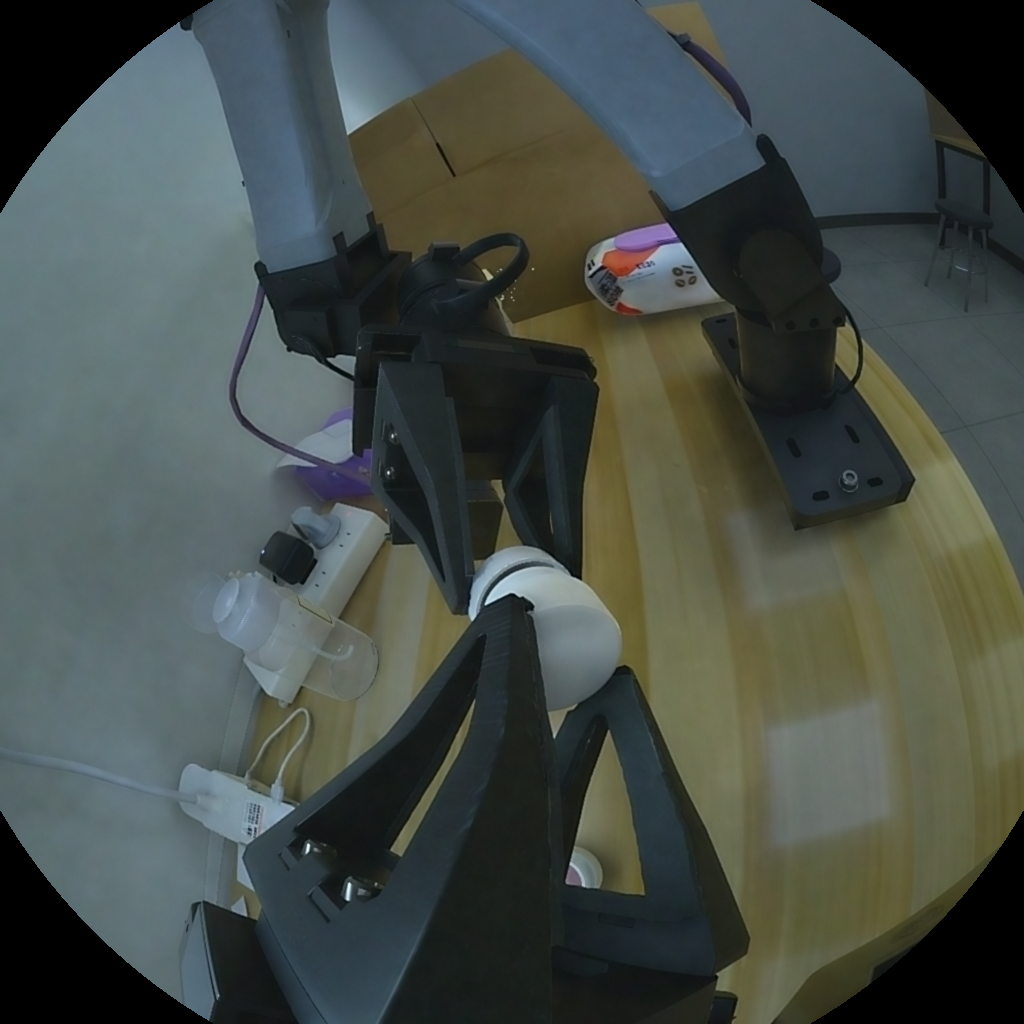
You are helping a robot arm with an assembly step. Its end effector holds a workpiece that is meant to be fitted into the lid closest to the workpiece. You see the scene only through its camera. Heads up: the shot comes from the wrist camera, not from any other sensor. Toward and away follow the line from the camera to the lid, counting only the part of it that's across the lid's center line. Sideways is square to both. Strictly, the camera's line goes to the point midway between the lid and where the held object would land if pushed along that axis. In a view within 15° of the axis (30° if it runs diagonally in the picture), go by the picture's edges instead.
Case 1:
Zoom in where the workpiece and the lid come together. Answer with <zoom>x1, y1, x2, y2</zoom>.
<zoom>400, 470, 630, 700</zoom>
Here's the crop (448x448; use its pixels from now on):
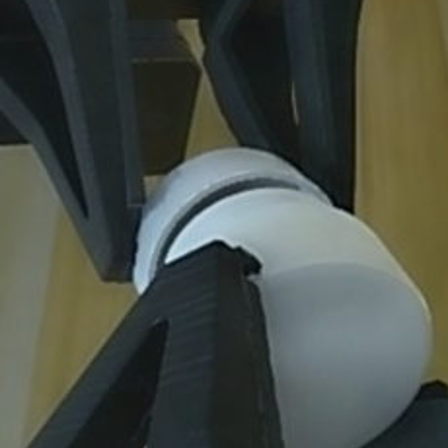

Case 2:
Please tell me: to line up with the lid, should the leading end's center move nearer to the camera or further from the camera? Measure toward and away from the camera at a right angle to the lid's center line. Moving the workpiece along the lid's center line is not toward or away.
Further
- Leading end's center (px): (260, 277)
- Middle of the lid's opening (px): (248, 269)
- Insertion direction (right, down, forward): [-0.35, -0.25, 0.90]
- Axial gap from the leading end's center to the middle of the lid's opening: 0.0088 m
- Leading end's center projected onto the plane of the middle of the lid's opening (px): (237, 250)
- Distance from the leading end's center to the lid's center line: 0.0040 m
